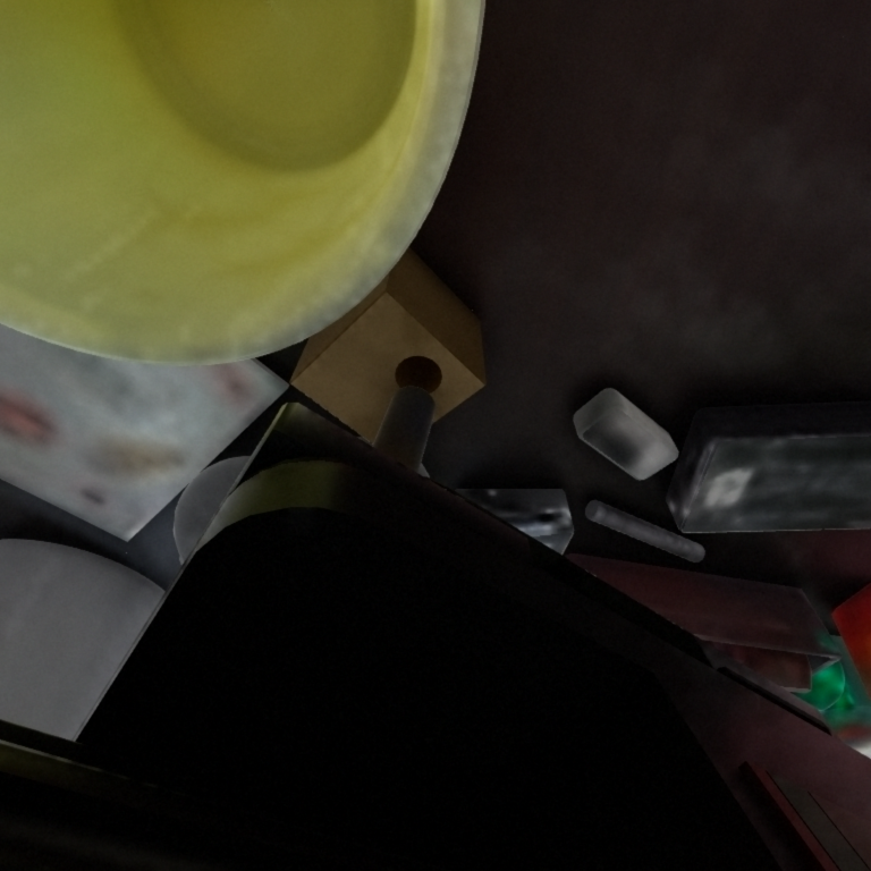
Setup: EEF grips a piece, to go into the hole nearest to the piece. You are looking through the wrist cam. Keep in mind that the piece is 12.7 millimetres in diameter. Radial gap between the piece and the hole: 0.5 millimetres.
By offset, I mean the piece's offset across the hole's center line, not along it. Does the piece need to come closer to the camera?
Yes.
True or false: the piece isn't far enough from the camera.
False
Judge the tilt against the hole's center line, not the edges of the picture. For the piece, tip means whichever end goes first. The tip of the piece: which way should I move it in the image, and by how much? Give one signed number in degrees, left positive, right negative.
8°
